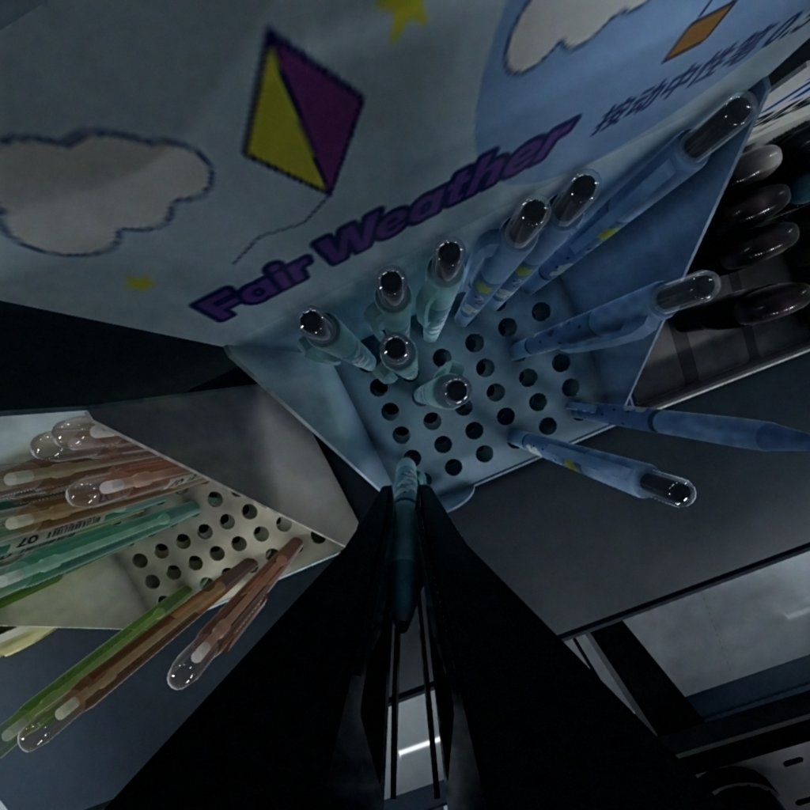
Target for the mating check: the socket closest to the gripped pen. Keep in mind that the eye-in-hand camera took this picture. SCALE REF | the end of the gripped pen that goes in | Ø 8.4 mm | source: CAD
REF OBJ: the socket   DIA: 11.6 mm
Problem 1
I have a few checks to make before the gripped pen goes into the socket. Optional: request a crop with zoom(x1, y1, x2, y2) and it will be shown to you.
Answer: zoom(350, 420, 450, 520)
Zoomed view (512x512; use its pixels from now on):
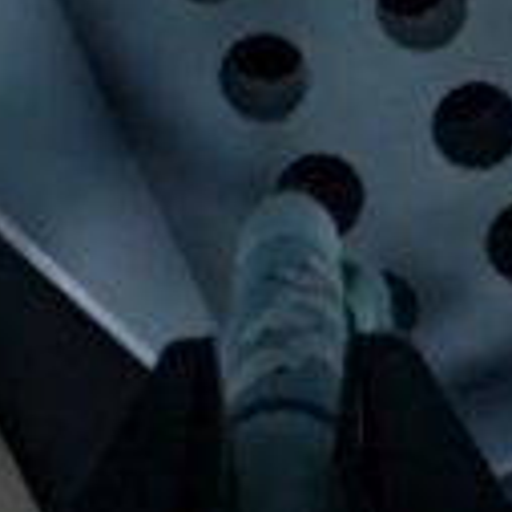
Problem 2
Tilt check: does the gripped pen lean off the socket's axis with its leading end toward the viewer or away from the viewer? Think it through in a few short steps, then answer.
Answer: If it were straight, the gripped pen would be seen about 20° from end-on
It's seen about 11° from end-on
Its back end leans 20 - 11 = 9° toward the viewer, so its leading end points away from the viewer
So: Away
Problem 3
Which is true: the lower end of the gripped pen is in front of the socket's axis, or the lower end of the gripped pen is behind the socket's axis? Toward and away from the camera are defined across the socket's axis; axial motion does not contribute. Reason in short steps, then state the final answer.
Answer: Leading end at (290, 219), socket at (320, 196)
Gap along the axis ≈ 2.2 mm
Pushed straight in, it lands at (290, 213)
Its miss has a component of 17.6 px away from the viewer
Scale that way ≈ 7.5 px/mm
Offset = 17.6 / 7.5 = 2.3 mm
So: Behind
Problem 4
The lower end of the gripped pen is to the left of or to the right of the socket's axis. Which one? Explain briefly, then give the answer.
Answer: Leading end at (290, 219), socket at (320, 196)
Gap along the axis ≈ 2.2 mm
Pushed straight in, it lands at (290, 213)
Its miss has a component of 28.8 px to the left
Scale that way ≈ 7.74 px/mm
Offset = 28.8 / 7.74 = 3.7 mm
So: Left
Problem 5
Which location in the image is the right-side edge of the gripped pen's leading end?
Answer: (323, 220)
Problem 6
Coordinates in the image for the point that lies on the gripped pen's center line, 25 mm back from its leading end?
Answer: (288, 264)
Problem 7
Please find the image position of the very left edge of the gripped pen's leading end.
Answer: (257, 218)
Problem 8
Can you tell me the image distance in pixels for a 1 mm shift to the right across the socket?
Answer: 7.7
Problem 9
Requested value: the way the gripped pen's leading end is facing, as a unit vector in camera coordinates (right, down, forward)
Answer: [0.01, 0.00, 1.00]
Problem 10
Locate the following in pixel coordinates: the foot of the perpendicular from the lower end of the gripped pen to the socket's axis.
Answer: (319, 202)
